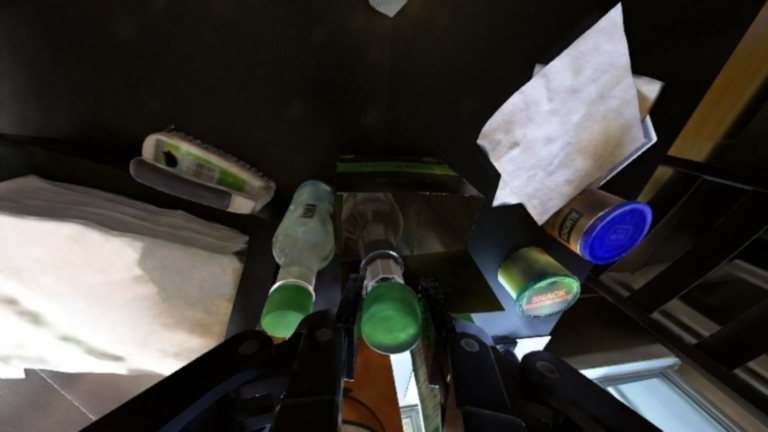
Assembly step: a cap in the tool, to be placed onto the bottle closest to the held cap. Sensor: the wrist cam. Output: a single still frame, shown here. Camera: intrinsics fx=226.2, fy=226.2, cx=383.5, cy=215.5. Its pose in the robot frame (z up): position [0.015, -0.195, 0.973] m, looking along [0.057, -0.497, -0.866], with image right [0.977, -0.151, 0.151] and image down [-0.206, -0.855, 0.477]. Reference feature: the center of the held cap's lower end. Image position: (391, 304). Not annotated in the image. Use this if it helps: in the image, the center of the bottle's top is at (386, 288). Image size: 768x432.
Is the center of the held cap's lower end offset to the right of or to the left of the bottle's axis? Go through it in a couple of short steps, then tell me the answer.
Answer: Leading end at (391, 304), bottle at (386, 288)
Gap along the axis ≈ 14.5 mm
Pushed straight on, it lands at (386, 282)
Its miss has a component of 2.0 px right
Scale that way ≈ 1.87 px/mm
Offset = 2.0 / 1.87 = 1.1 mm
Final answer: Right
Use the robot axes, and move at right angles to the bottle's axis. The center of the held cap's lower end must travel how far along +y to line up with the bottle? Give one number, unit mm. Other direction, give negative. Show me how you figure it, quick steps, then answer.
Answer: Move right ≈ -1.1 mm, along [1.00, 0.01, 0.00]
Move to the far side ≈ 4.7 mm, along [0.01, -1.00, 0.00]
y: -1.1 × 0.01 + 4.7 × -1.0 = -4.7 mm
Final answer: -4.7
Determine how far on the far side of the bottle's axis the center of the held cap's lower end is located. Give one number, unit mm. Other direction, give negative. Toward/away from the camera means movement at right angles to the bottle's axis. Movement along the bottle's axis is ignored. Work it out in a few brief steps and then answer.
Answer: Leading end at (391, 304), bottle at (386, 288)
Gap along the axis ≈ 14.5 mm
Pushed straight on, it lands at (386, 282)
Its miss has a component of 6.4 px to the near side
Scale that way ≈ 1.34 px/mm
Offset = 6.4 / 1.34 = 4.8 mm
Final answer: -4.8
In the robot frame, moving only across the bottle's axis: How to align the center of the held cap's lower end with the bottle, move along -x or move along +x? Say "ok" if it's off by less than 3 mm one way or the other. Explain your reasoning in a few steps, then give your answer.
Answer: Move right ≈ -1.1 mm, along [1.00, 0.01, 0.00]
Move to the far side ≈ 4.7 mm, along [0.01, -1.00, 0.00]
x: -1.1 × 1.0 + 4.7 × 0.01 = -1.1 mm
Final answer: ok
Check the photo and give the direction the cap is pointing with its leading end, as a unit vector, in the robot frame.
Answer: [0.15, -0.22, -0.97]
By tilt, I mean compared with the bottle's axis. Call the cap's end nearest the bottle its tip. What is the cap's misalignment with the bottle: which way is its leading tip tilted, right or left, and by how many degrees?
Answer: Right, 8 degrees
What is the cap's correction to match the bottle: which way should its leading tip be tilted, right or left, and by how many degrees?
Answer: Left, 8 degrees
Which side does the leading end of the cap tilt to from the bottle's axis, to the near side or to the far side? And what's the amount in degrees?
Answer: Far side, 13°
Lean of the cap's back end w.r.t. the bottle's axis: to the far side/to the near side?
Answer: Near side
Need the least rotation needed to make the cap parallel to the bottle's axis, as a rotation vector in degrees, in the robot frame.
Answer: [13, 8, 0]
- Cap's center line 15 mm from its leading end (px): (391, 329)
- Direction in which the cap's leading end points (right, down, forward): [0.03, -0.30, 0.95]
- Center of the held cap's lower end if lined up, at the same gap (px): (390, 311)
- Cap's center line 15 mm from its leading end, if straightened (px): (398, 333)
